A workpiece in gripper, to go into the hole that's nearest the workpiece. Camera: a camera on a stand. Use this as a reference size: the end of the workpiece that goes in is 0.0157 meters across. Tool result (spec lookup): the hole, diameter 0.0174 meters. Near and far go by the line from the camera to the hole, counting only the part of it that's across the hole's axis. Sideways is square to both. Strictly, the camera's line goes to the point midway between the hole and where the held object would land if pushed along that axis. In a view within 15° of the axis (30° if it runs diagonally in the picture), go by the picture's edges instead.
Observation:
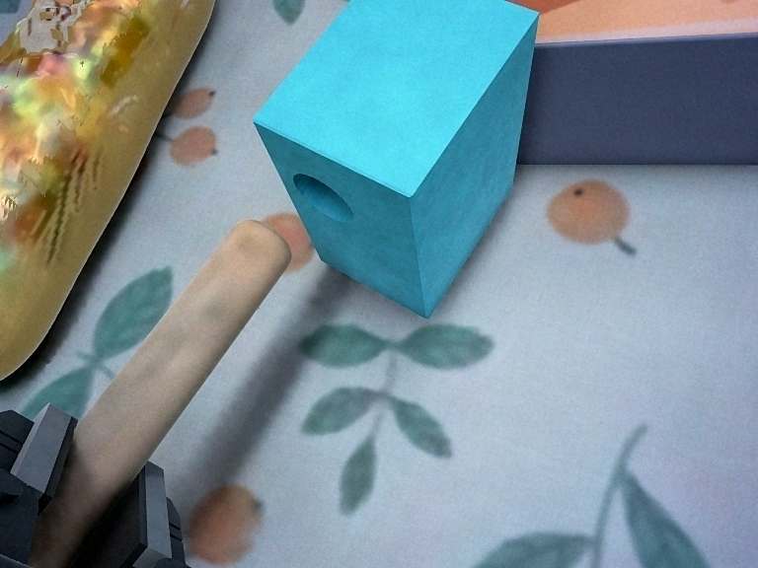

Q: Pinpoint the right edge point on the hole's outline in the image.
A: (352, 221)

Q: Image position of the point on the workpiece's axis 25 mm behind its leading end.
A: (209, 315)

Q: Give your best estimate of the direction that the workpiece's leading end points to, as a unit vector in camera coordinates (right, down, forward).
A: [0.51, -0.79, 0.33]

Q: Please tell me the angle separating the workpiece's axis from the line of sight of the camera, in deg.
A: 72

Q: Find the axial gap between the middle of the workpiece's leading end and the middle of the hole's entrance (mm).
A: 12.0

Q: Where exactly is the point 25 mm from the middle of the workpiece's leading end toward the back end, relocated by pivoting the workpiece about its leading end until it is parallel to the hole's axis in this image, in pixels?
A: (208, 315)

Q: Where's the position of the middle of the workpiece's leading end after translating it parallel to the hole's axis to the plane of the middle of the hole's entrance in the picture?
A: (301, 193)

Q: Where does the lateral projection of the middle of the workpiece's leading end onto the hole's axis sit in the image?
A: (294, 238)

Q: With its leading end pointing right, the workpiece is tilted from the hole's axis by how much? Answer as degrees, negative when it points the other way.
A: 0

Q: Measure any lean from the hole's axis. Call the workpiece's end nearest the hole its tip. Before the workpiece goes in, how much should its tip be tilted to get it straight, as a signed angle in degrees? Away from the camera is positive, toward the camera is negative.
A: -4°

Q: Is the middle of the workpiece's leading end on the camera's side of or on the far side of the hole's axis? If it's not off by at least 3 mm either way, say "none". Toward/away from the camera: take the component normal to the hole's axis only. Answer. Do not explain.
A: Far side

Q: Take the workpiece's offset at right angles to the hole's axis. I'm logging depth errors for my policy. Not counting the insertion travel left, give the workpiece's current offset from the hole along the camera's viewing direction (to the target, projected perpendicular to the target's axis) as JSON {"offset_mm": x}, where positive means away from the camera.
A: {"offset_mm": 6.9}
